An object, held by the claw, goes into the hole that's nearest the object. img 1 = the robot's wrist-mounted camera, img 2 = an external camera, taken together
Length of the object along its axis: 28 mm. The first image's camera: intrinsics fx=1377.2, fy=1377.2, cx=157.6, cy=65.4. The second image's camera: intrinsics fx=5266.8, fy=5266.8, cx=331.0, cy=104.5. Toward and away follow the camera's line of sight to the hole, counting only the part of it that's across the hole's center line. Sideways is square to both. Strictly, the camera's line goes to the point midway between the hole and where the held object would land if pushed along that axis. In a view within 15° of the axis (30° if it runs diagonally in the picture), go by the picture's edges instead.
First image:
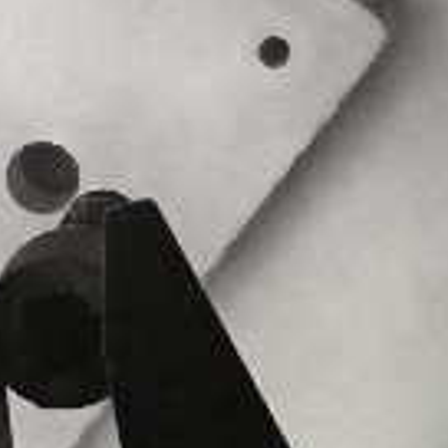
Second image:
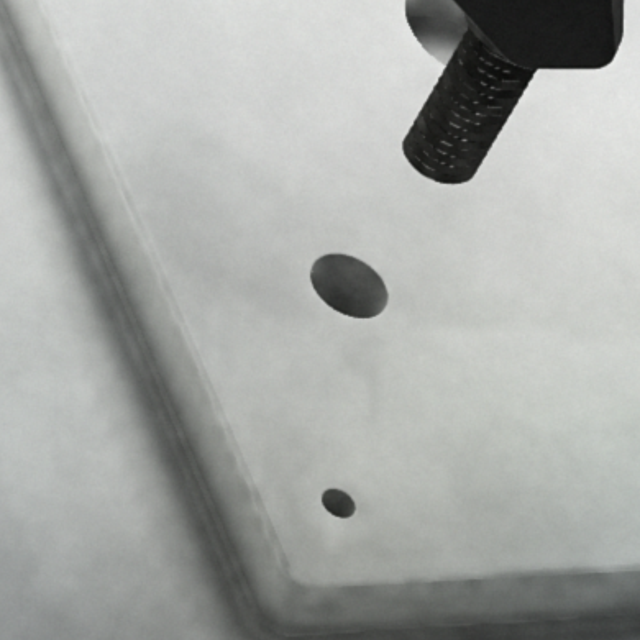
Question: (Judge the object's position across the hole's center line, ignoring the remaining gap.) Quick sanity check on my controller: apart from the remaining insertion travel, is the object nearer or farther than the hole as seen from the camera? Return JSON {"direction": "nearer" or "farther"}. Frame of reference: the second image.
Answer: {"direction": "nearer"}
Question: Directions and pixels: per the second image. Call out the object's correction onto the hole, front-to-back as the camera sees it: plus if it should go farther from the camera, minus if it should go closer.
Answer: +11.7 mm
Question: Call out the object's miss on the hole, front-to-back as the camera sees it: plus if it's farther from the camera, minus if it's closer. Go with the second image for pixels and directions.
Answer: -11.7 mm
